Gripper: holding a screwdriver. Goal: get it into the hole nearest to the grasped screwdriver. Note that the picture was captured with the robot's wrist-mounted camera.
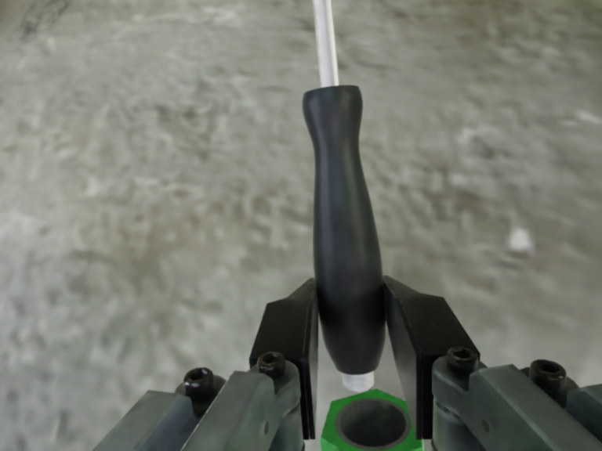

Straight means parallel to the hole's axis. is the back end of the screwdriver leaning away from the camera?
yes
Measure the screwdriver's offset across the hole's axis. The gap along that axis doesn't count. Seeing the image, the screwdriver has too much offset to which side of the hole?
The left
